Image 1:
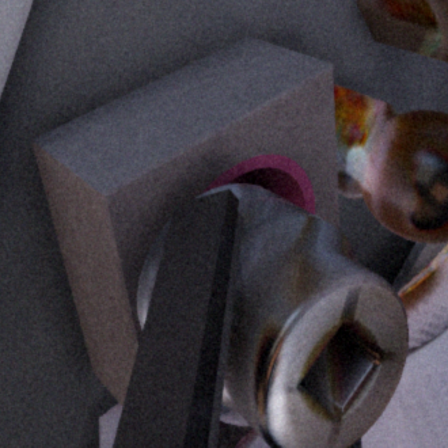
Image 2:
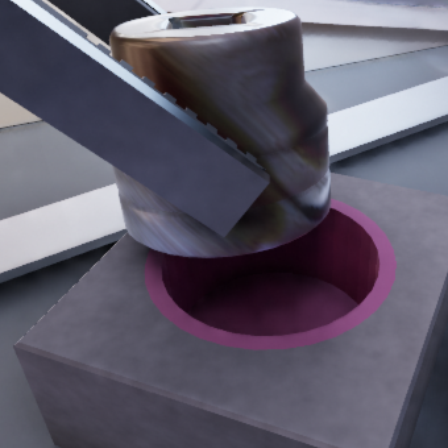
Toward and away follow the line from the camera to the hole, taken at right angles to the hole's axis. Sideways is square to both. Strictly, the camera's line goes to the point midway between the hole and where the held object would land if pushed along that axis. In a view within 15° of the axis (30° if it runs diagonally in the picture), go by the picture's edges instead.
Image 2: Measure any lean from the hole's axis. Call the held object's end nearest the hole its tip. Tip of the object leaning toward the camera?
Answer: Yes
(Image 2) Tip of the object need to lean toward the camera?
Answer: No
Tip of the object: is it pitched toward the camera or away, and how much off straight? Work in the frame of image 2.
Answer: Toward, 11°
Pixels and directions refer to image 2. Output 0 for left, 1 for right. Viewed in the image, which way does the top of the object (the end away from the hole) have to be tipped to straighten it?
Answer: 1
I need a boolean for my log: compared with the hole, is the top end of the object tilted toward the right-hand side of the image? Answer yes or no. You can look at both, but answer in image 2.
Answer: no
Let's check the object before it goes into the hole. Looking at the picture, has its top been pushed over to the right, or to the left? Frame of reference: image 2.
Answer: Left
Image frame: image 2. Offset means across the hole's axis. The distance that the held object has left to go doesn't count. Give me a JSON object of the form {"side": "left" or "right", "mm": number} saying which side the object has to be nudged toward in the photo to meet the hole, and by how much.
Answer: {"side": "right", "mm": 7.9}
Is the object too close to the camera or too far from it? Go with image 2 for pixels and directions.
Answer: Too far
